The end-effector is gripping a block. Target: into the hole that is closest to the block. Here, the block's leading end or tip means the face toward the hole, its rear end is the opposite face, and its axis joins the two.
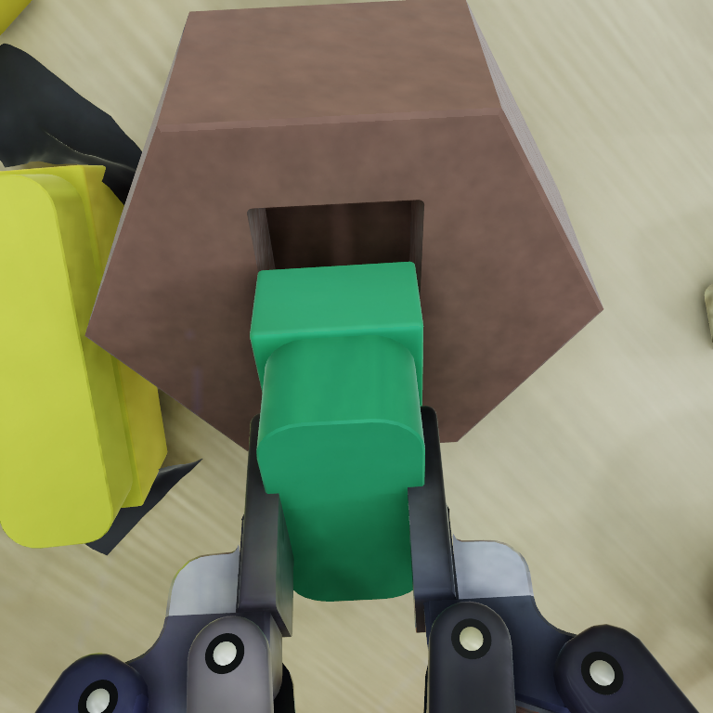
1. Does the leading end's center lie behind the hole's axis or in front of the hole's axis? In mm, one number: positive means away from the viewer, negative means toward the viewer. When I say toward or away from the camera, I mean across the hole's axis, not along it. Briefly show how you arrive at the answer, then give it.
Leading end at (346, 377), hole at (344, 324)
Gap along the axis ≈ 5.8 mm
Pushed straight in, it lands at (345, 358)
Its miss has a component of 33.5 px away from the viewer
Scale that way ≈ 2.95 px/mm
Offset = 33.5 / 2.95 = 11.4 mm
So: +11.4
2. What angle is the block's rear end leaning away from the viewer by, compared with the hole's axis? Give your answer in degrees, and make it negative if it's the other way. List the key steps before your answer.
If it were straight, the block would be seen about 51° from end-on
It's seen about 46° from end-on
Its rear end leans 51 - 46 = 5° toward the viewer, so its leading end points away from the viewer
So: -5
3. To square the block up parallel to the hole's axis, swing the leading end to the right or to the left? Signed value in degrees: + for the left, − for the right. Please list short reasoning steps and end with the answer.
Leading end at (346, 377)
30 mm back along its center line: (348, 486)
If it were straight, that would be at (350, 494)
The difference has a component of 1.7 px to the left
At about 5.05 px/mm, that's 1.7 / 5.05 = 0.3 mm
Its rear end leans asin(0.3 / 30) = 1° that way, so its leading end points to the right
So: +1
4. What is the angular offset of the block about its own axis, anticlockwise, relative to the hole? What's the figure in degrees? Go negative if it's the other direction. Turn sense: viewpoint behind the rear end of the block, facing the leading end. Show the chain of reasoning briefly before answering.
Across its leading end, its midline runs from (278, 381) to (414, 373)
Matched to the hole, that would run from (278, 380) to (414, 374)
So it's rolled about 1° anticlockwise
So: +1
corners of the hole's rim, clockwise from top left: (245, 208), (424, 199), (414, 408), (285, 414)
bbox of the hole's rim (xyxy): [245, 199, 424, 414]
